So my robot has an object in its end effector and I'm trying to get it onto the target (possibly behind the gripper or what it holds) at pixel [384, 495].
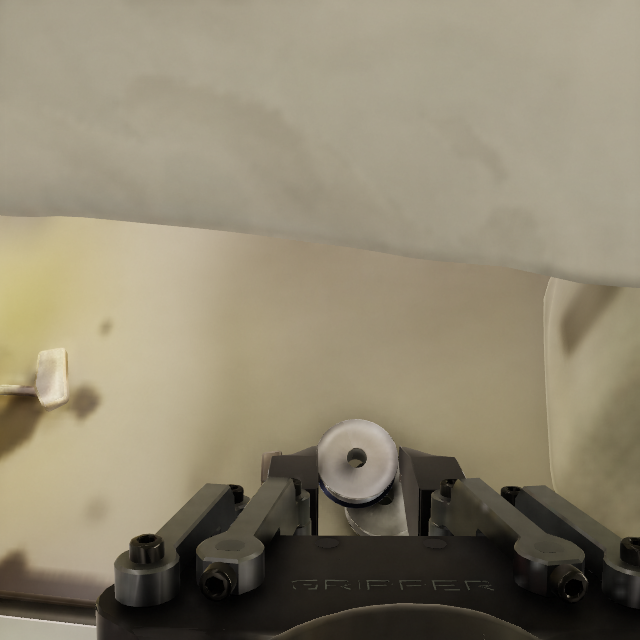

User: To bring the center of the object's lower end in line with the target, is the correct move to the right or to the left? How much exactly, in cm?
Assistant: right, 0.92 cm
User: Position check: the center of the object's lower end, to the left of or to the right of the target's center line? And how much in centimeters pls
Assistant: left, 0.92 cm
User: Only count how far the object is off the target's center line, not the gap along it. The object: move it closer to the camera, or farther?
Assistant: Closer
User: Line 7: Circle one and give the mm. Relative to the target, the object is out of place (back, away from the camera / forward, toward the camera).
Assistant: Back, away from the camera, 7.7 mm
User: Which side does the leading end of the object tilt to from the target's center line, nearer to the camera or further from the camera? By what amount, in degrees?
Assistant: further, 1°
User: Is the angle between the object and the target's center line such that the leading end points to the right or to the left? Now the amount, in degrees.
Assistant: left, 3°
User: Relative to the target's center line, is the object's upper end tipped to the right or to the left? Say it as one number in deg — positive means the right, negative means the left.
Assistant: 3
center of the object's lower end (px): [355, 469]
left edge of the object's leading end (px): [315, 467]
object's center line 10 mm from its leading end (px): [356, 458]
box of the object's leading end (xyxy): [315, 431, 395, 508]
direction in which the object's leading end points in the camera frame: [0.00, 0.50, 0.86]
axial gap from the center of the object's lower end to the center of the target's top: 0.17 cm
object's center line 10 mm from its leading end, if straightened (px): [355, 457]
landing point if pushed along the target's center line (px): [355, 470]
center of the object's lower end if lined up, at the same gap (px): [384, 493]
